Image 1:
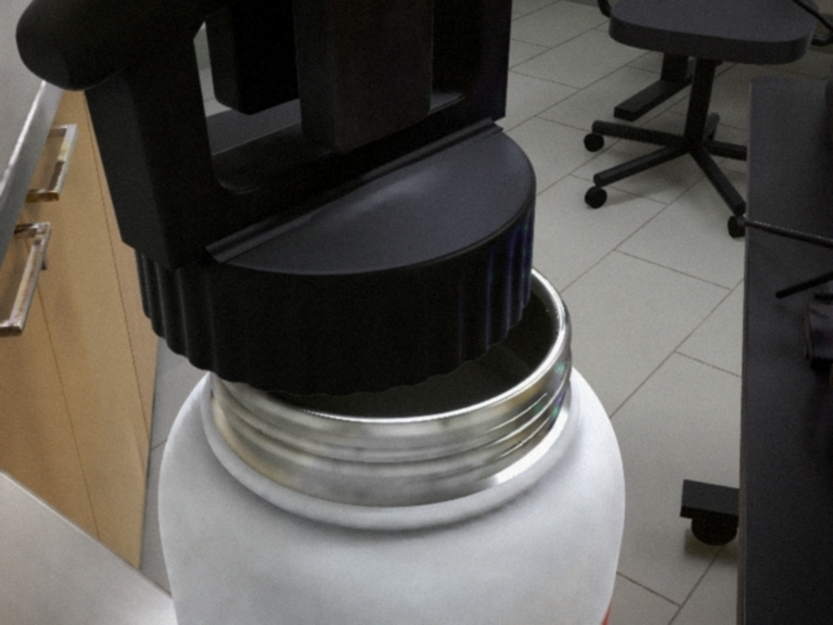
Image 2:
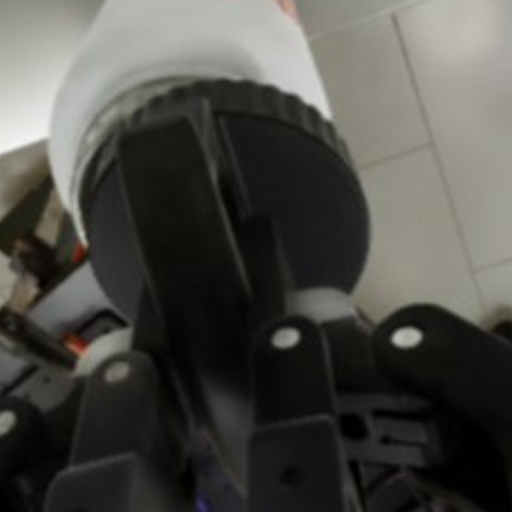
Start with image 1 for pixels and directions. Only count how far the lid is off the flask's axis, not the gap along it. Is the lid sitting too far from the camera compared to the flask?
Yes
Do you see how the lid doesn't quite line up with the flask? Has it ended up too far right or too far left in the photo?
It's ended up too far left.
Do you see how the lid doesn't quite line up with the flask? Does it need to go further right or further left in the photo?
It needs to go further right.
